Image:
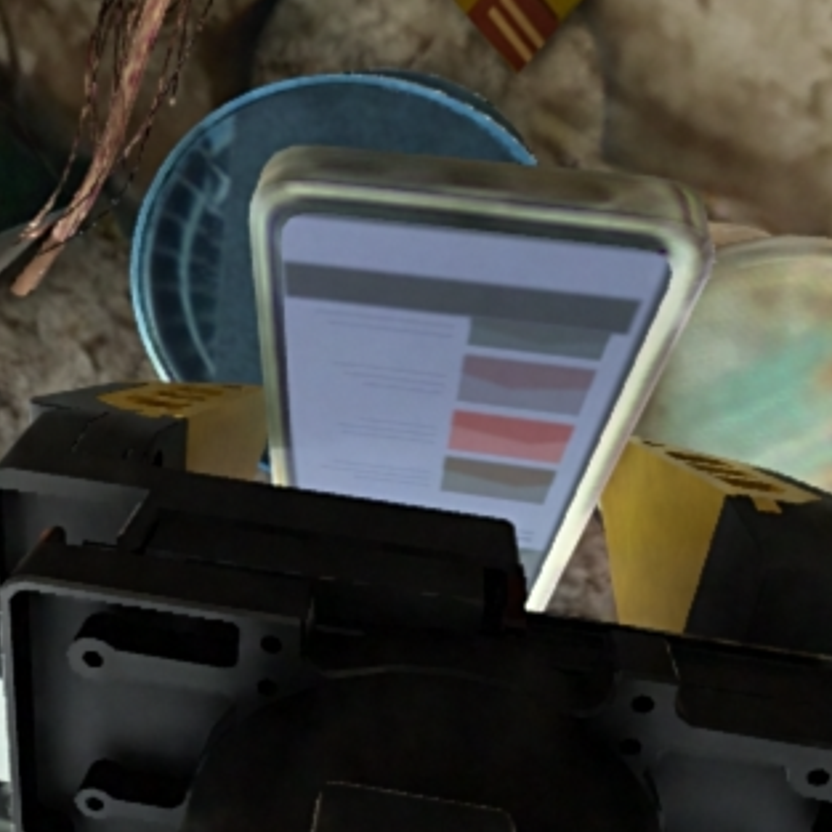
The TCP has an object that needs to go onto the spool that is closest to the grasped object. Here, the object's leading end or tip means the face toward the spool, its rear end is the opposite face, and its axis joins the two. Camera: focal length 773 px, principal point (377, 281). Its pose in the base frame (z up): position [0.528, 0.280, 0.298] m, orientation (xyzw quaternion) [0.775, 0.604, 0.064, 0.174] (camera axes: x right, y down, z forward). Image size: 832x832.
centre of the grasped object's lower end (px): (433, 429)
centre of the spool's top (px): (350, 300)
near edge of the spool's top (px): (391, 83)
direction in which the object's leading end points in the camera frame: [0.14, -0.72, 0.68]
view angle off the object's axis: 58 degrees
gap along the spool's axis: 40.4 mm
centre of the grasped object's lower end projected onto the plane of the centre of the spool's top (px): (439, 358)
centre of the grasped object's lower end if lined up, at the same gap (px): (326, 361)
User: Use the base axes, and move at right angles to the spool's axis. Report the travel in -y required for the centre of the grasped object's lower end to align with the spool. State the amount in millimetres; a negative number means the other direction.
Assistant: 21.2
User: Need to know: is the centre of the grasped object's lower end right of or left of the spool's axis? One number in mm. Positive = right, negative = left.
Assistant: 29.5
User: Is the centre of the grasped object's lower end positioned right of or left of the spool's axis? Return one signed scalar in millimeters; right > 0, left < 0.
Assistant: 29.5
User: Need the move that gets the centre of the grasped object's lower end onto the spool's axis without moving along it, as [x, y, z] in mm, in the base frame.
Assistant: [-23.8, -21.2, 0.0]
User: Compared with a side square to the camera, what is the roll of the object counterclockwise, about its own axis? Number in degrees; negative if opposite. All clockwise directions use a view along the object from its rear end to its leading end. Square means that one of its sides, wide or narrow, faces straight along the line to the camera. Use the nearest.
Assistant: -2
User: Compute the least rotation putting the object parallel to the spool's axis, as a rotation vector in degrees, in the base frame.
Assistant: [-9, -25, 0]
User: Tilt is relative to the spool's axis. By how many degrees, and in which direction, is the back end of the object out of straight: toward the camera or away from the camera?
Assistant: 26°, away from the camera
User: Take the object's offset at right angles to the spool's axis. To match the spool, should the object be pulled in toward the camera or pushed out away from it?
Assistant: Pulled in
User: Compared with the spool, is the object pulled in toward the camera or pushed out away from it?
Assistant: Pushed out
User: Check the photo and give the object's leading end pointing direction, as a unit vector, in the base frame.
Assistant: [-0.42, 0.15, -0.90]
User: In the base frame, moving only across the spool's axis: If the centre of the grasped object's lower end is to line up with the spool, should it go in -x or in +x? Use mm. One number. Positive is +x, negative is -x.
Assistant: -23.8
